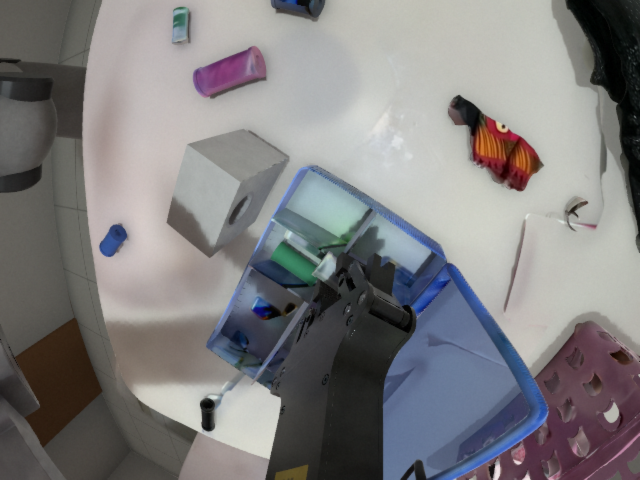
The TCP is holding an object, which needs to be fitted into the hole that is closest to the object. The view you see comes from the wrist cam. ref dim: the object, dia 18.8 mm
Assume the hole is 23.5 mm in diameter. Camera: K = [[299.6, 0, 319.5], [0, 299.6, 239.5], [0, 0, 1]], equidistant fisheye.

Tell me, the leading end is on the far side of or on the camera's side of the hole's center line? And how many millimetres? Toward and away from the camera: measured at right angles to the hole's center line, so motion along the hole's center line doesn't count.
Unclear from this view: somewhere between 1 mm to the far side and 11 mm to the far side. A closer look or another angle would help.
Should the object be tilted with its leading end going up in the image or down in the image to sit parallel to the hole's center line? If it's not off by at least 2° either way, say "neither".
neither
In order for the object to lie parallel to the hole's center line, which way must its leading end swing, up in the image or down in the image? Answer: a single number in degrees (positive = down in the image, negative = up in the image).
1
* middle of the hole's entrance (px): (240, 209)
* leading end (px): (320, 262)
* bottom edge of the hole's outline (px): (229, 224)
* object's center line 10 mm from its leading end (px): (332, 271)
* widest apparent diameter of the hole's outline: 37 px
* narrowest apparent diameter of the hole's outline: 10 px
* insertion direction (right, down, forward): [-0.81, -0.58, 0.01]
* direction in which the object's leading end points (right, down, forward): [-0.81, -0.59, 0.01]
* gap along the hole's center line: 61 mm
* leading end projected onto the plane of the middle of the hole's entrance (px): (244, 207)
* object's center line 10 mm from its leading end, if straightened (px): (333, 271)
